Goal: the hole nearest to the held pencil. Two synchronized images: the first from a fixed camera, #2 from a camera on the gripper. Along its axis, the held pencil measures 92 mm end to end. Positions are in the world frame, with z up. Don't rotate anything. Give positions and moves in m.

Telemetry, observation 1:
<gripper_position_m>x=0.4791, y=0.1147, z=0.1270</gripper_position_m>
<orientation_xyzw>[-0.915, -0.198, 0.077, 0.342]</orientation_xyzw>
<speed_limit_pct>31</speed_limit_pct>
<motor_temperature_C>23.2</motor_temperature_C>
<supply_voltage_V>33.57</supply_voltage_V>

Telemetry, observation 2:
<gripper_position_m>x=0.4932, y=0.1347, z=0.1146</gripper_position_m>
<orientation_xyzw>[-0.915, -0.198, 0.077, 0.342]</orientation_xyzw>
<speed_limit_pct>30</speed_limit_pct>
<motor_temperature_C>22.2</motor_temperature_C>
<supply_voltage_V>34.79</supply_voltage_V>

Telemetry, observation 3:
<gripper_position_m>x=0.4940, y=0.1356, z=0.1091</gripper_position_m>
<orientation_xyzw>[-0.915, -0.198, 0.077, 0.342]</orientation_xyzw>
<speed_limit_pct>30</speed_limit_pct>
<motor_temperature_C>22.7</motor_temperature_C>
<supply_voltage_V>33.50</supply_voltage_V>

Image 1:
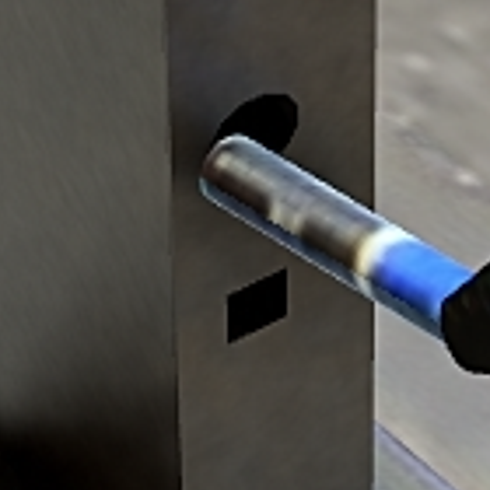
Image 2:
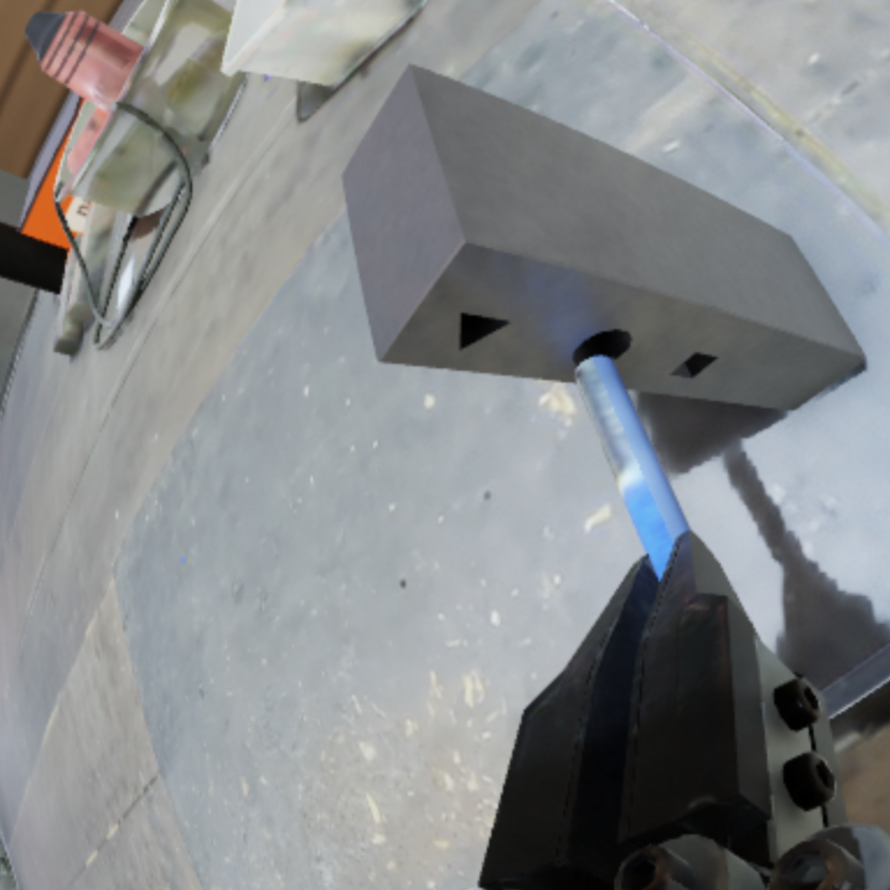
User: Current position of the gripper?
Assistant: x=0.4940, y=0.1356, z=0.1091

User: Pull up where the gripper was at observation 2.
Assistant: x=0.4932, y=0.1347, z=0.1146
